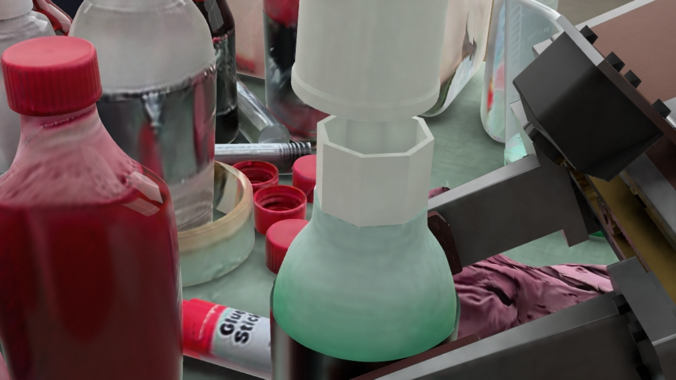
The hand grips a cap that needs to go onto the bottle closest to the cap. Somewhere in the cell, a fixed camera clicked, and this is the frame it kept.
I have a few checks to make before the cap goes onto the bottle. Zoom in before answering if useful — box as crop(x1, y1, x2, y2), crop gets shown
crop(200, 0, 490, 290)
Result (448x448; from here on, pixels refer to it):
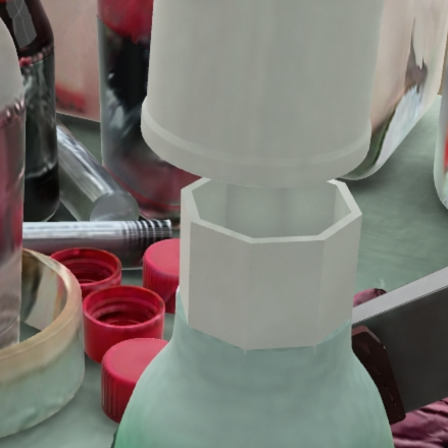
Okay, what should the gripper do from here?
Tilt the cap's rear end 3° left, pivoting on its leading end. Shift the cap 2.8 mm right. Then push it straight on.
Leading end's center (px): (254, 141)
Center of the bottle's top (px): (270, 201)
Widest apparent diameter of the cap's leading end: 228 px
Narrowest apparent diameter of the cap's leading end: 96 px
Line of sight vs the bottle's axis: 64°
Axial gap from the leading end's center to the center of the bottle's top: 9.0 mm
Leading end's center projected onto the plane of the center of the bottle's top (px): (251, 200)
